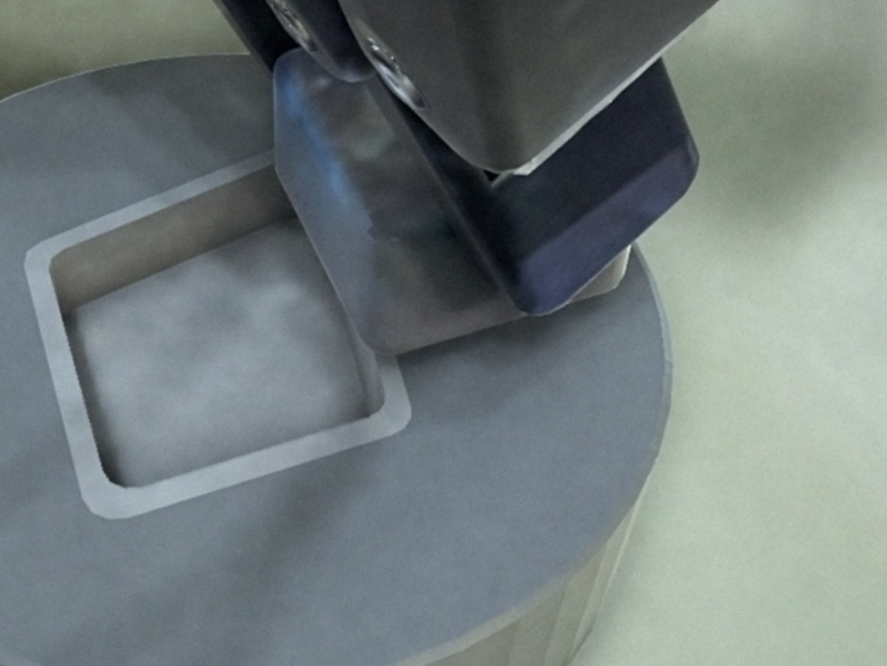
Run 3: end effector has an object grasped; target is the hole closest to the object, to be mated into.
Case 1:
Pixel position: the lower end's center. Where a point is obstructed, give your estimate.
(448, 207)

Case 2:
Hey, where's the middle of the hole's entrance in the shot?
(222, 304)

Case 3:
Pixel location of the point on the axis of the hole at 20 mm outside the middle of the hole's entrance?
(217, 161)

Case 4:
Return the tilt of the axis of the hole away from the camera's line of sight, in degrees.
45

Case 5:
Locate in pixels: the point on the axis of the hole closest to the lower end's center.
(221, 268)

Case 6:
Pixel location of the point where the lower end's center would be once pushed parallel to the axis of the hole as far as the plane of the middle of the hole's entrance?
(443, 244)

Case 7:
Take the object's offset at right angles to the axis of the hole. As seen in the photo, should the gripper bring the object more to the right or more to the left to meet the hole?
It should bring it more to the left.

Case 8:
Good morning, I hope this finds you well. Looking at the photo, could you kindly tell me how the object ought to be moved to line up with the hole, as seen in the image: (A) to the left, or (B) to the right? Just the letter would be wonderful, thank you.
A

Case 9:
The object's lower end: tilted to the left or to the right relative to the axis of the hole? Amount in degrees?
1 deg right

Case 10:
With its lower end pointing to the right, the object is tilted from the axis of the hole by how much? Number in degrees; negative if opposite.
1

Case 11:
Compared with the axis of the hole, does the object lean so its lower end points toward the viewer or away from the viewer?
Toward

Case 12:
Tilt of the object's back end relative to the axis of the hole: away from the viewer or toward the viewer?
Away

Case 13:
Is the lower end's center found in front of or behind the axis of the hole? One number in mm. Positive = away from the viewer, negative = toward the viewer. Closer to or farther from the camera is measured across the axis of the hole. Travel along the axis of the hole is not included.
11.5

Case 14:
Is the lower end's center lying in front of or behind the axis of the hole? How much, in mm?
11.5 mm behind
